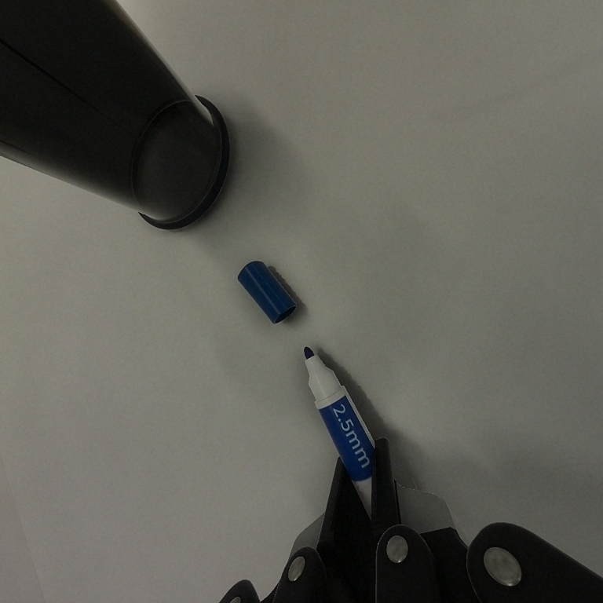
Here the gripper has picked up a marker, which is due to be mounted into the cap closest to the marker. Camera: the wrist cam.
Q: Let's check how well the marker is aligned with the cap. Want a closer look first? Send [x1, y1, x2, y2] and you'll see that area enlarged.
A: [240, 280, 380, 420]
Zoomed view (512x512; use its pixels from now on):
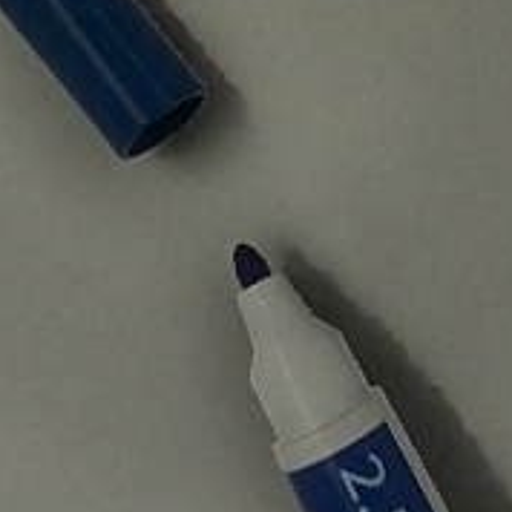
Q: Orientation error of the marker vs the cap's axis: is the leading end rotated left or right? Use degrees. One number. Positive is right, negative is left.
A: +11
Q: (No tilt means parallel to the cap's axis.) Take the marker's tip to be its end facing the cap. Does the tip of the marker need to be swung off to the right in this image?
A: No.
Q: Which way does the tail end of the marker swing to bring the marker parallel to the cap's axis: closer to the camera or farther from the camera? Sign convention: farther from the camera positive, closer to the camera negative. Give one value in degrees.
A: +7
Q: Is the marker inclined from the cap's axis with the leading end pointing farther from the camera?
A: yes
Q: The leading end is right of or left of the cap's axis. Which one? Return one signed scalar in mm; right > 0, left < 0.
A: -2.3
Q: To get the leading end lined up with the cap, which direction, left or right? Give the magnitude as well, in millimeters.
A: right, 2.3 mm
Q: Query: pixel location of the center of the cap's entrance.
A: [166, 125]
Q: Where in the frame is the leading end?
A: [238, 243]
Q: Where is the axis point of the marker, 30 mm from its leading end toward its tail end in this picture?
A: [350, 463]
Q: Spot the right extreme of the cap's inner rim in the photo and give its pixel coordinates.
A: [203, 96]
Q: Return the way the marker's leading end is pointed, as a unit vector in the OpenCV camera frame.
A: [-0.45, -0.83, 0.34]
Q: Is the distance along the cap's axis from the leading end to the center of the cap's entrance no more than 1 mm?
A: no
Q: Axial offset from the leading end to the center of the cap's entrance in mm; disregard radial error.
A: 19.5 mm
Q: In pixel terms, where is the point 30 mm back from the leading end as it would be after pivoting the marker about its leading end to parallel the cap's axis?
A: [385, 430]
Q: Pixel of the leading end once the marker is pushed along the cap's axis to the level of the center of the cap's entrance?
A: [153, 135]
